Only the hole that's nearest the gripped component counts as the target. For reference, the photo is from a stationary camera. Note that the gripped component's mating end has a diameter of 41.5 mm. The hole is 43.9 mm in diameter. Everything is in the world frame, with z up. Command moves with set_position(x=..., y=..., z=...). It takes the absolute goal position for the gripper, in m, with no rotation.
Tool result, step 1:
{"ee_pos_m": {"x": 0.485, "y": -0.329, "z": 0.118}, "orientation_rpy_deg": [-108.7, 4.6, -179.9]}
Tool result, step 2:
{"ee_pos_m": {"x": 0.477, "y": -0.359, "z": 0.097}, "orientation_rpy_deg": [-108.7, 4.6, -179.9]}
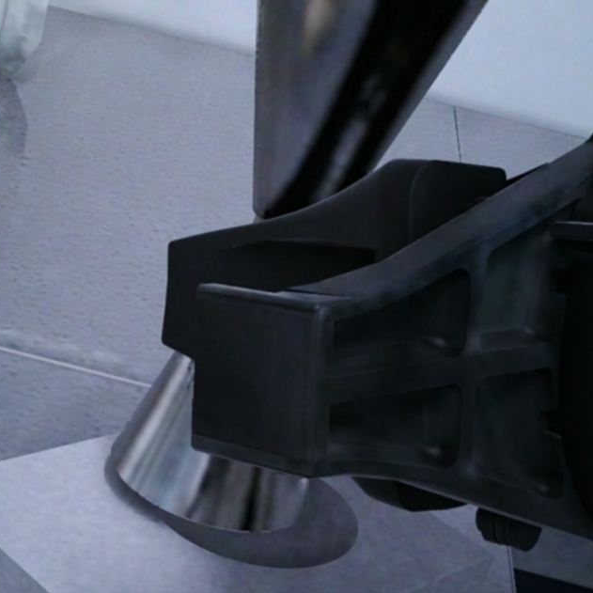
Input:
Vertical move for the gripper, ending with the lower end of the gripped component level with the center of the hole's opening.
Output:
set_position(x=0.477, y=-0.359, z=0.094)

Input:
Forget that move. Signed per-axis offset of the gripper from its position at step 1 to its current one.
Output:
{"x": -0.008, "y": -0.030, "z": -0.021}

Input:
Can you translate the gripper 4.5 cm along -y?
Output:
set_position(x=0.477, y=-0.404, z=0.097)
